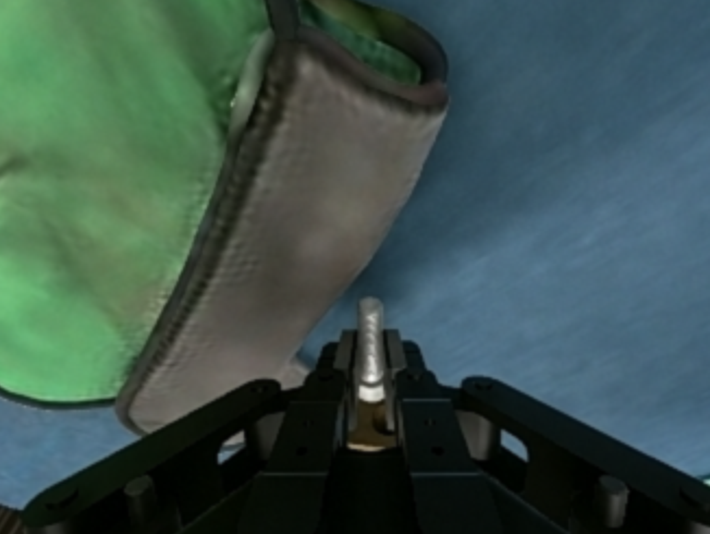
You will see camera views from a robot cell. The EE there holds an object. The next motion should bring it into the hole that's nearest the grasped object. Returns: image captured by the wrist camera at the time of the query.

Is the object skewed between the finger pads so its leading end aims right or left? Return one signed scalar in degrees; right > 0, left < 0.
0

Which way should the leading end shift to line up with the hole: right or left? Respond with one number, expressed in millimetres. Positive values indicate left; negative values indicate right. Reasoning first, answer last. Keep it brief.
Leading end at [371, 388], hole at [388, 419]
Gap along the axis ≈ 22.1 mm
Pushed straight in, it lands at [377, 415]
Its miss has a component of 10.1 px left
Scale that way ≈ 2.08 px/mm
Offset = 10.1 / 2.08 = 4.9 mm
Answer: -4.9

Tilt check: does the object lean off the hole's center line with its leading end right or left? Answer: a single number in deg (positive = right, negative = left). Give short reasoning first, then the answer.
Leading end at [371, 388]
30 mm back along its center line: [370, 340]
If it were straight, that would be at [361, 343]
The difference has a component of 9.4 px right
At about 2.49 px/mm, that's 9.4 / 2.49 = 3.8 mm
Its tail end leans asin(3.8 / 30) = 7° that way, so its leading end points left
Answer: -7

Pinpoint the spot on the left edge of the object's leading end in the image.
[353, 390]

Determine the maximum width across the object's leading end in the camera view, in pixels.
35

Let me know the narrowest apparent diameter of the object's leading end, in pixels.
29

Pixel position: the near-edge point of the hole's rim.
[392, 435]

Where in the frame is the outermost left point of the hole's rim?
[371, 422]

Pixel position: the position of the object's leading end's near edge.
[374, 403]

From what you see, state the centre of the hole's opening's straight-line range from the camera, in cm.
19.7 cm
